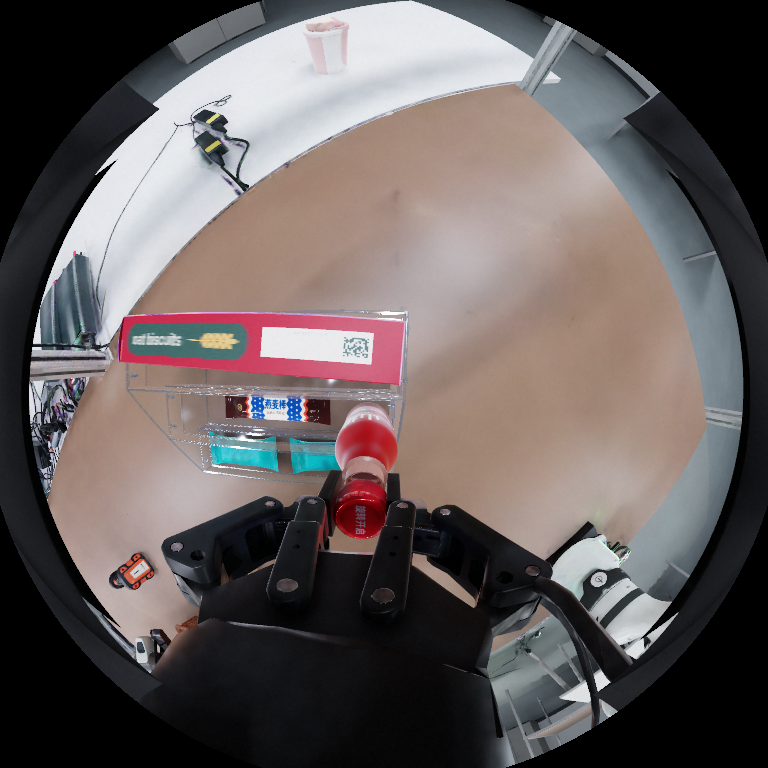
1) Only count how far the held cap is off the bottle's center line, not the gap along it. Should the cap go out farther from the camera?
No
